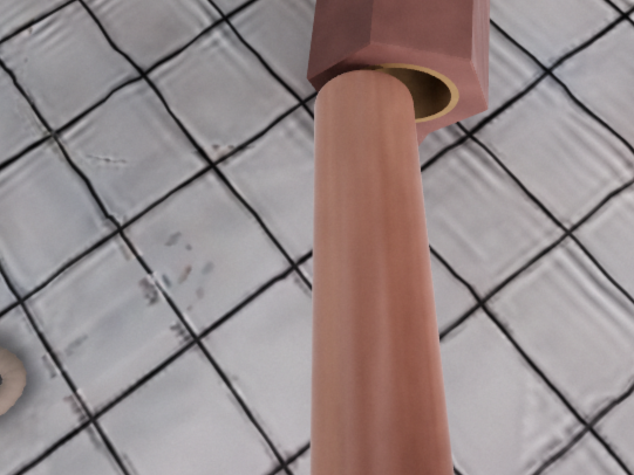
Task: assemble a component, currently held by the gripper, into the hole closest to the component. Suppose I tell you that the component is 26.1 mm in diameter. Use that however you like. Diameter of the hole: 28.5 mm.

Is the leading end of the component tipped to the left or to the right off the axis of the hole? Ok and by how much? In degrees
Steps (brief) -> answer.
Leading end at [363, 104]
50 mm back along its center line: [371, 265]
If it were straight, that would be at [347, 288]
The difference has a component of 23.2 px to the right
At about 4.34 px/mm, that's 23.2 / 4.34 = 5.3 mm
Its tail end leans asin(5.3 / 50) = 6° that way, so its leading end points to the left
=> left, 6 degrees

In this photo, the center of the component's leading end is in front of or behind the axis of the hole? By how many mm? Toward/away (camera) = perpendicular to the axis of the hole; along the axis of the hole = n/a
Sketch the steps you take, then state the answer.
Leading end at [363, 104], hole at [399, 95]
Gap along the axis ≈ 6.2 mm
Pushed straight in, it lands at [365, 83]
Its miss has a component of 9.3 px toward the viewer
Scale that way ≈ 1.86 px/mm
Offset = 9.3 / 1.86 = 5.0 mm
=> in front, 5.0 mm

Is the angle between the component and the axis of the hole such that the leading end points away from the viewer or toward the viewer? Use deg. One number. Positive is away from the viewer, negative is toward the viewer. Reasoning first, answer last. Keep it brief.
If it were straight, the component would be seen about 61° from end-on
It's seen about 45° from end-on
Its tail end leans 61 - 45 = 16° toward the viewer, so its leading end points away from the viewer
=> 16

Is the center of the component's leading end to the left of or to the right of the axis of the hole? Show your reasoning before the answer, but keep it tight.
Leading end at [363, 104], hole at [399, 95]
Gap along the axis ≈ 6.2 mm
Pushed straight in, it lands at [365, 83]
Its miss has a component of 34.4 px to the left
Scale that way ≈ 3.67 px/mm
Offset = 34.4 / 3.67 = 9.4 mm
=> left
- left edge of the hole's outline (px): [347, 91]
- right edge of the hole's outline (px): [450, 99]
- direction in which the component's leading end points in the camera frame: [-0.04, -0.80, 0.60]
